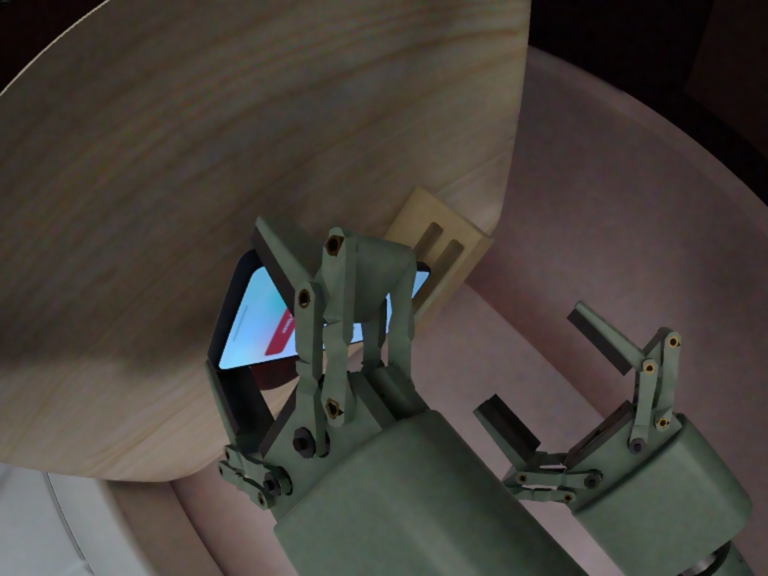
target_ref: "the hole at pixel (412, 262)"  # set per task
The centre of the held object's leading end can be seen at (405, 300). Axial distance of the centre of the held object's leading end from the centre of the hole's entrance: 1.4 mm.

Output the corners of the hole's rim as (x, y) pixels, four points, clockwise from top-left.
(433, 220), (444, 229), (392, 302), (383, 292)
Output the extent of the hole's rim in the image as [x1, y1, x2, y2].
[383, 220, 444, 302]
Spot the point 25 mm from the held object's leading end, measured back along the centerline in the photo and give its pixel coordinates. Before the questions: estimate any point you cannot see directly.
(388, 302)
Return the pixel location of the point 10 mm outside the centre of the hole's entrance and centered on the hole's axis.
(405, 262)
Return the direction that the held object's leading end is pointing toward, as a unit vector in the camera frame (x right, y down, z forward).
[0.57, -0.02, 0.82]
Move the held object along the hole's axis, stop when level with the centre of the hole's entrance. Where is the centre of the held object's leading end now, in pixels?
(406, 300)
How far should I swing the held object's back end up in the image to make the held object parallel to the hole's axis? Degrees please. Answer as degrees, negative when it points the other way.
0
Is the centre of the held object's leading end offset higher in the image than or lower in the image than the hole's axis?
lower
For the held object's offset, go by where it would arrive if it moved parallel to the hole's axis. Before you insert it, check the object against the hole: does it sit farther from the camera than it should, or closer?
Farther
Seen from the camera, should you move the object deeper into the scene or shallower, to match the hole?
Shallower
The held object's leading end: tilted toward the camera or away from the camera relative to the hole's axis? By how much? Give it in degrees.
2 degrees away
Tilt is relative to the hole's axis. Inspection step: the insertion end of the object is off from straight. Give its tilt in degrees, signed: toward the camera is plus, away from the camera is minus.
-2°
